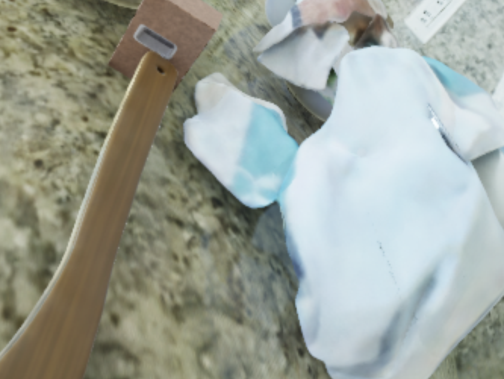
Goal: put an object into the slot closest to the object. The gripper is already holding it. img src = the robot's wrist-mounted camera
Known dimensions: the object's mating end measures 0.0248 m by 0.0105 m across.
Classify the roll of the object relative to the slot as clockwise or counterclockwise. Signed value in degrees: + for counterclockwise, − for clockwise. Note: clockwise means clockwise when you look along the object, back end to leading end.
-9

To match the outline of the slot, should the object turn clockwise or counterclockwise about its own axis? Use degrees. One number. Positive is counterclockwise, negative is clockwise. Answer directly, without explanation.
+9

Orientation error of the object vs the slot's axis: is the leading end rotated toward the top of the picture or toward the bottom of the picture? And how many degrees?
3 degrees up

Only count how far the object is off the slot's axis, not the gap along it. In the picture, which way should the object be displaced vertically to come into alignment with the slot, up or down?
Up

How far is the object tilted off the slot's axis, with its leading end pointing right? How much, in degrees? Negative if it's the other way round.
-4

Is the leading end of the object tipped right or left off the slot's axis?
left
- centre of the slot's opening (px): (155, 42)
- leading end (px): (161, 62)
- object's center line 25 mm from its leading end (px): (154, 79)
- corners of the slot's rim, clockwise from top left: (142, 25), (176, 46), (167, 58), (134, 38)
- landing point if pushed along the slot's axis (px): (164, 57)
